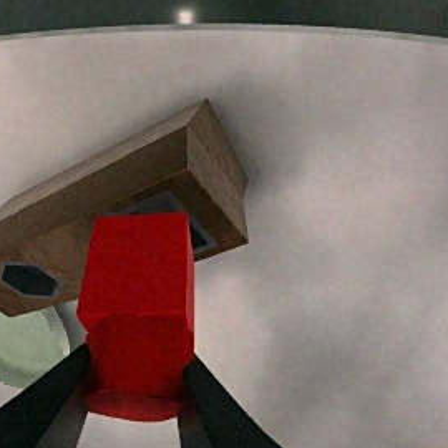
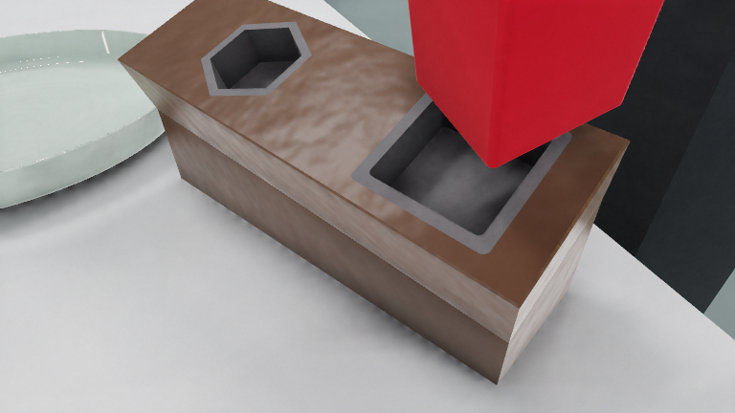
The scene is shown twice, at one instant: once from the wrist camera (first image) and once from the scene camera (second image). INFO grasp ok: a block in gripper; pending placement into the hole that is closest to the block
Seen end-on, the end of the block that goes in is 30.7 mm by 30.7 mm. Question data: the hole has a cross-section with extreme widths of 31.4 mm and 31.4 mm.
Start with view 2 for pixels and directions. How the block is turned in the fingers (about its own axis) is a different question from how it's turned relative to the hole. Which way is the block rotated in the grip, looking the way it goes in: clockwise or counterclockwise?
counterclockwise
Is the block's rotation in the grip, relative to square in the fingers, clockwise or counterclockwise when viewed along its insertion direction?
Counterclockwise
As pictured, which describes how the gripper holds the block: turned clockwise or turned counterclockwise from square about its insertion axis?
It's held turned counterclockwise from square.
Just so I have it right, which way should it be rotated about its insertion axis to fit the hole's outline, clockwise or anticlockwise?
Anticlockwise
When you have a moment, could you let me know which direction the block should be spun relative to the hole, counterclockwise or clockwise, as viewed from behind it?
Counterclockwise
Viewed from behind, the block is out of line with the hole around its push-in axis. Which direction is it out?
Clockwise
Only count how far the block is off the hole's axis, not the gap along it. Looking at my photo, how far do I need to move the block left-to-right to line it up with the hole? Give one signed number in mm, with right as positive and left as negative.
-10.8 mm
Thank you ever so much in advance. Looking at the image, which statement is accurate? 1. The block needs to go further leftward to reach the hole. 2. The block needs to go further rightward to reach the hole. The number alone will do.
1
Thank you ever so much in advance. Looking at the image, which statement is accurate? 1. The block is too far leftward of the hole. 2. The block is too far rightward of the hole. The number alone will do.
2
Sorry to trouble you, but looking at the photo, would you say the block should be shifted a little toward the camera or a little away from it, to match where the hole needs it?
toward
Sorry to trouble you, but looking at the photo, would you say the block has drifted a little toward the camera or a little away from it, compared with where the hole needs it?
away
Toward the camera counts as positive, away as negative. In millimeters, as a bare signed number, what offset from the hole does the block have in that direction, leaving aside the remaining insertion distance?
-7.2
